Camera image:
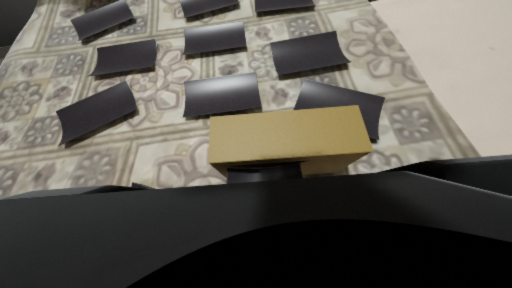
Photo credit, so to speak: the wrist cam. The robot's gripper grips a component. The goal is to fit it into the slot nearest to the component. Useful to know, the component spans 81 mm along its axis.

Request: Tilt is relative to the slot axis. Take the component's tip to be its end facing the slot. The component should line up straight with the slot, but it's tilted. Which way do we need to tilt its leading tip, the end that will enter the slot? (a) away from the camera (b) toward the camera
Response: b
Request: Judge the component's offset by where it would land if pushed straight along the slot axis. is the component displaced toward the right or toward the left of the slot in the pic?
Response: toward the left
